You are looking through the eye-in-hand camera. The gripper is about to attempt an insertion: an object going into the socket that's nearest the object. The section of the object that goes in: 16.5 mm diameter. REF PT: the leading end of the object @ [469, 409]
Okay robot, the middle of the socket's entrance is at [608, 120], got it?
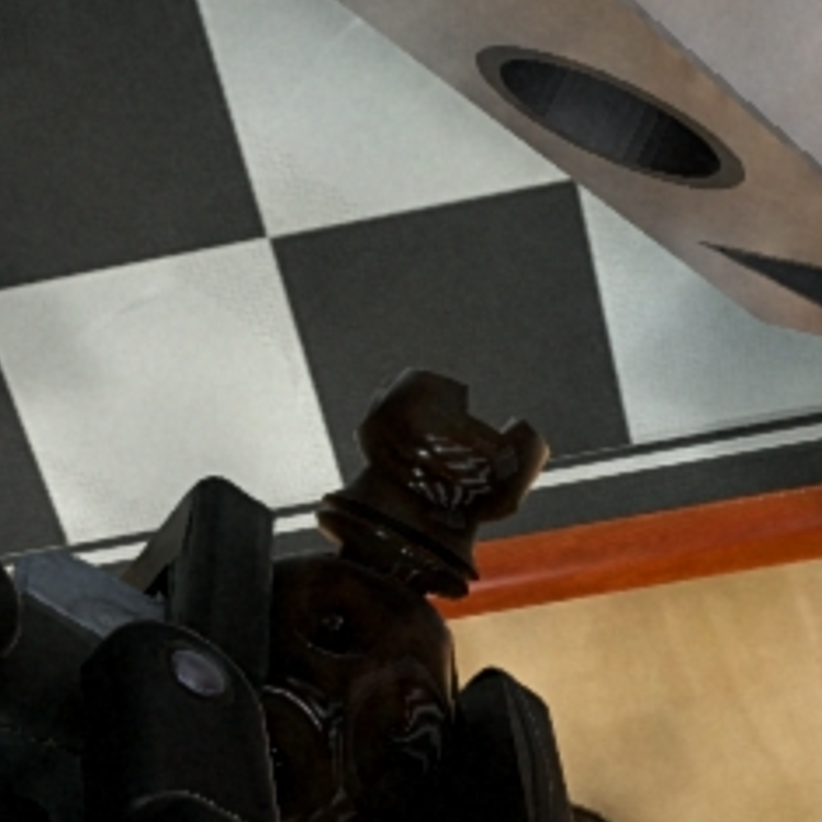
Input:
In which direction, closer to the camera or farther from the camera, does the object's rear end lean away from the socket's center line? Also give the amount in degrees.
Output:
Closer, 9°

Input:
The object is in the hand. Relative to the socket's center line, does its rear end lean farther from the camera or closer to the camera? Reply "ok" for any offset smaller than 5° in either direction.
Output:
Closer

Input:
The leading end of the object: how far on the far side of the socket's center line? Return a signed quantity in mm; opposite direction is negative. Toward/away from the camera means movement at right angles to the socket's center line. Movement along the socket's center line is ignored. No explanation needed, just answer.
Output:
+1

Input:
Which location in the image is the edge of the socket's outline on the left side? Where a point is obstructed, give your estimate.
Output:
[498, 69]

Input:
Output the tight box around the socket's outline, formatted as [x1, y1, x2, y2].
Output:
[498, 59, 720, 177]

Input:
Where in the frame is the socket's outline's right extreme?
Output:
[718, 171]

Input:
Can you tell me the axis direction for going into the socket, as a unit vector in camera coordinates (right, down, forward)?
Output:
[0.43, -0.89, 0.13]

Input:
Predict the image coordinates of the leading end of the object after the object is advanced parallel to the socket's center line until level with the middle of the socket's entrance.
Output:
[606, 121]

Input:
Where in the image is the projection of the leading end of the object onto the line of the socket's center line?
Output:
[471, 409]
